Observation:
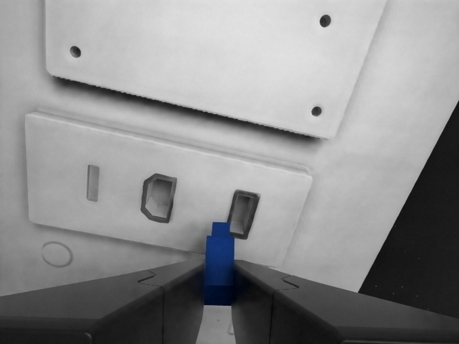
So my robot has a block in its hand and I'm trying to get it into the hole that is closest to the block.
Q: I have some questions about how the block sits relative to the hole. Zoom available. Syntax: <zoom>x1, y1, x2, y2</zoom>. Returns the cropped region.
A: <zoom>150, 160, 310, 320</zoom>
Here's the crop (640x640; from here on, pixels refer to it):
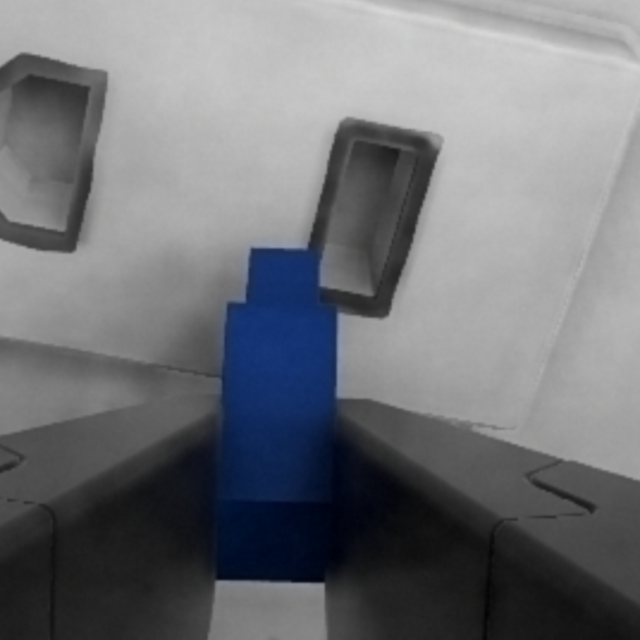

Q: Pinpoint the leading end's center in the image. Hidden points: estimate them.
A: (281, 320)

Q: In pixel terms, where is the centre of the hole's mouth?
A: (365, 222)

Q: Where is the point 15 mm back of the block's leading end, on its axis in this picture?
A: (277, 435)

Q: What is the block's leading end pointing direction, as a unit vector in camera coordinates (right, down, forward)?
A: [0.00, -0.46, 0.89]

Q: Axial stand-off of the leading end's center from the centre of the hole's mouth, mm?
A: 10.9 mm

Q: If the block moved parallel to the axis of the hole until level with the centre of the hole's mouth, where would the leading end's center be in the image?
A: (283, 262)

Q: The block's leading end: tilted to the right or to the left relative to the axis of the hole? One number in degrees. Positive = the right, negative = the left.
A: 1

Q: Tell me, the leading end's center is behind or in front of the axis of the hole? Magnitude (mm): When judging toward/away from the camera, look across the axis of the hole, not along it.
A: 4.8 mm behind

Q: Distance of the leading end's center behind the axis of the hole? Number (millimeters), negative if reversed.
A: 4.8

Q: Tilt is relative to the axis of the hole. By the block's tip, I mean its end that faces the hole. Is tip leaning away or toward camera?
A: toward

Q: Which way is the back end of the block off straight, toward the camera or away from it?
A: Away from the camera, by 7°.

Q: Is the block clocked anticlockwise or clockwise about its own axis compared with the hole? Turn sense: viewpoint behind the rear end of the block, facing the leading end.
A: Anticlockwise
